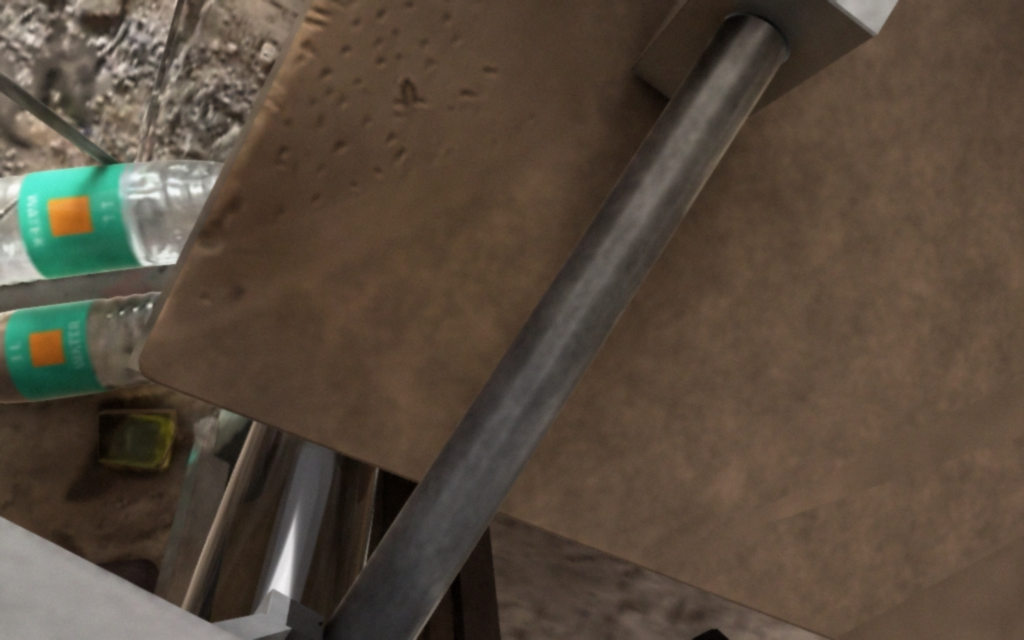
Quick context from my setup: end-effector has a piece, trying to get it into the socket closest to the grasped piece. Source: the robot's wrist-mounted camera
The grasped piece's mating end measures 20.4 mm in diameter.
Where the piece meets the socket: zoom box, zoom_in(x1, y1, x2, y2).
zoom_in(590, 0, 860, 270)
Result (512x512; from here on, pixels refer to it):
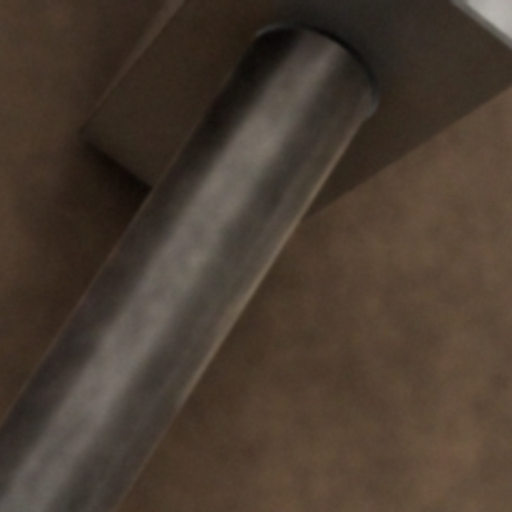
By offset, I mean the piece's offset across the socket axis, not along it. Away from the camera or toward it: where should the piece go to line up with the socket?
Away from it
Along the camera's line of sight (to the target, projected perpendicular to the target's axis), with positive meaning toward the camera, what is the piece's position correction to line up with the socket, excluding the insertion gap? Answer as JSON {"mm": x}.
{"mm": -4}
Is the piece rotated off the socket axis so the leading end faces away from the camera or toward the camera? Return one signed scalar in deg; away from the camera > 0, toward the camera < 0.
1
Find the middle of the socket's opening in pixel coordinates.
(311, 76)
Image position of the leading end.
(307, 79)
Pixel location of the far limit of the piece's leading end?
(284, 116)
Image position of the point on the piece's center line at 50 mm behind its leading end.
(131, 351)
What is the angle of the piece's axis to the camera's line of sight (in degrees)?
54 degrees
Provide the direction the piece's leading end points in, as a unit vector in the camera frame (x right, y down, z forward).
[0.55, -0.83, 0.12]
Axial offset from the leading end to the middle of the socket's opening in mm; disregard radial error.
3 mm
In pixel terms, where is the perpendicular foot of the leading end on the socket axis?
(301, 93)
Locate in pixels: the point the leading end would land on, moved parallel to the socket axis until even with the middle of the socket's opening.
(318, 62)
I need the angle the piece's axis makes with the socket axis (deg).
1 degree
